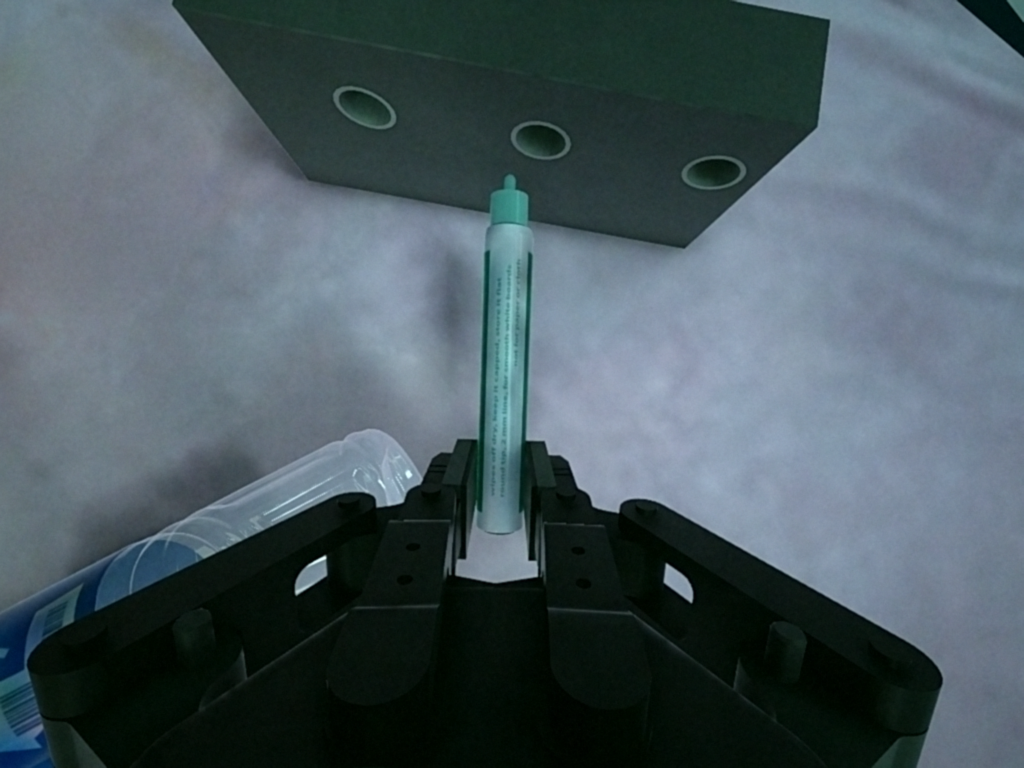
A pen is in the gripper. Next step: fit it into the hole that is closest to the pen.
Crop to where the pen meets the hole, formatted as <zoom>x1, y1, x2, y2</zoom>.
<zoom>390, 60, 670, 340</zoom>
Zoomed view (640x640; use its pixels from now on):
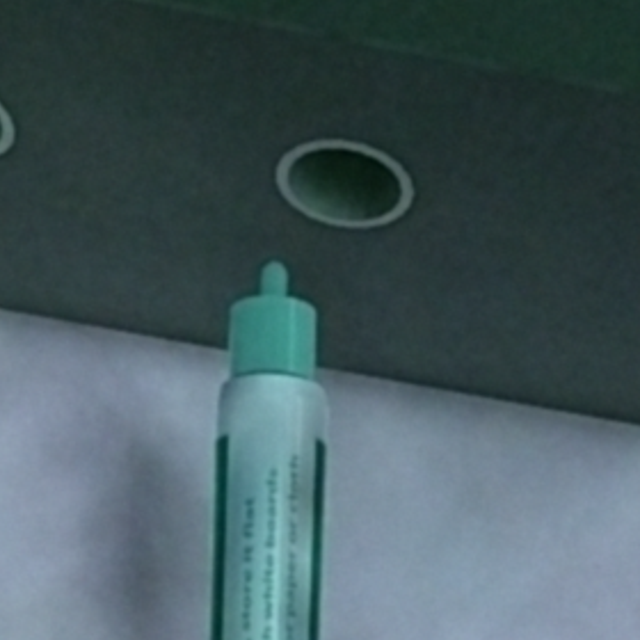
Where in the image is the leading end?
(274, 262)
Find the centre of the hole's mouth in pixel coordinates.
(344, 186)
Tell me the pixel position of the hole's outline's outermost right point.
(401, 198)
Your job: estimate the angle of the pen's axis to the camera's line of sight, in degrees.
66
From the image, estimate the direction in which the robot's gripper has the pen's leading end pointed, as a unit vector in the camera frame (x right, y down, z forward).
[0.03, -1.00, -0.01]
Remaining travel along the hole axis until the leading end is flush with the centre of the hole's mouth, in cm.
1.33 cm
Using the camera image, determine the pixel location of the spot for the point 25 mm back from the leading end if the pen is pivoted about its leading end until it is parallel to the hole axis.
(245, 426)
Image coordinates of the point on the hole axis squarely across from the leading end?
(329, 271)
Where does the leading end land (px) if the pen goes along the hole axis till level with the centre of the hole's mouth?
(290, 177)
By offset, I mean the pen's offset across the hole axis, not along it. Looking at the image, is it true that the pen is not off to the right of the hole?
Yes
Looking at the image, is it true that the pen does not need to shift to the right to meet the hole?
No
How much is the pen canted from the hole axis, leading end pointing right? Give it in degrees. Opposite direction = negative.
-8
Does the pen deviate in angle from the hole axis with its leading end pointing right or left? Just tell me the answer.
left
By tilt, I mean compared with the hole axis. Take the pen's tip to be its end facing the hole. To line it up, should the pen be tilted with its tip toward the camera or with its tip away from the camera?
Tilt it 5° with its tip away from the camera.
